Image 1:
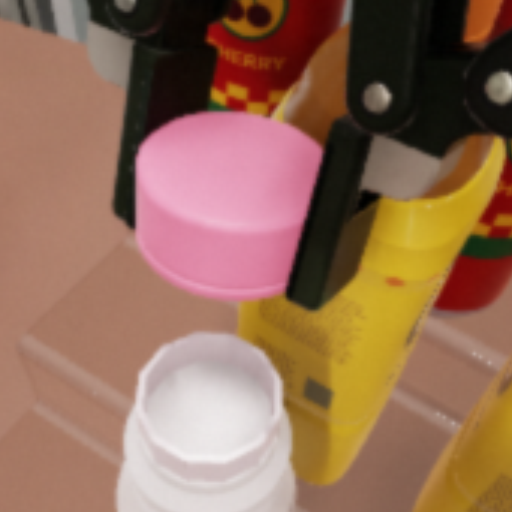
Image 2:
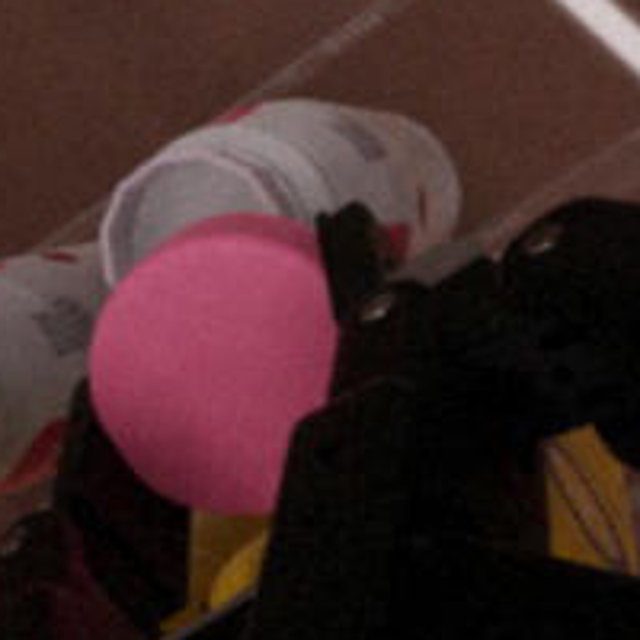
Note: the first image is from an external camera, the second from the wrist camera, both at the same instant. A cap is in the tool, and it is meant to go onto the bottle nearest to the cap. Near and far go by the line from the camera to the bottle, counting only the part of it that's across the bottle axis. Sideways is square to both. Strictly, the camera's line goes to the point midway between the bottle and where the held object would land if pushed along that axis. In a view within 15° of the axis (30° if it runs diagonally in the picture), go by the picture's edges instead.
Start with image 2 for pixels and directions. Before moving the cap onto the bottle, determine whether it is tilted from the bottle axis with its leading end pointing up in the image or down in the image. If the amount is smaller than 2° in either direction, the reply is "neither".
up
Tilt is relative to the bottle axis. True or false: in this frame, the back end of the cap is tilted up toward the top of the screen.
False
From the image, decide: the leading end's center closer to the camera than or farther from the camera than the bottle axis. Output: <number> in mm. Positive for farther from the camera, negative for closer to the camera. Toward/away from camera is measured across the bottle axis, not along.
-12.7
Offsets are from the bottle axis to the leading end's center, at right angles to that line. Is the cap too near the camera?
Yes
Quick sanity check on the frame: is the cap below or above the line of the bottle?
Below
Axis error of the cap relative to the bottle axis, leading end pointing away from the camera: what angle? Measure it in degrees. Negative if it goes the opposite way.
5
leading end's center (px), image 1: (231, 236)
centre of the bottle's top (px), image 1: (210, 393)
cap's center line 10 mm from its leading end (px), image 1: (234, 199)
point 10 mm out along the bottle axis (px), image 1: (210, 372)
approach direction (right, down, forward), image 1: [-0.12, 0.57, 0.81]
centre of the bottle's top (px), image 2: (191, 247)
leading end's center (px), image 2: (249, 344)
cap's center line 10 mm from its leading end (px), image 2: (240, 362)
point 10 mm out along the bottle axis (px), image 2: (172, 252)
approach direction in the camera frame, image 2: [0.23, -0.09, 0.97]
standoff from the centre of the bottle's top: 30.6 mm
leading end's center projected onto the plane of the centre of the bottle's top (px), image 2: (295, 315)
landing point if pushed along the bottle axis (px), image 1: (227, 316)
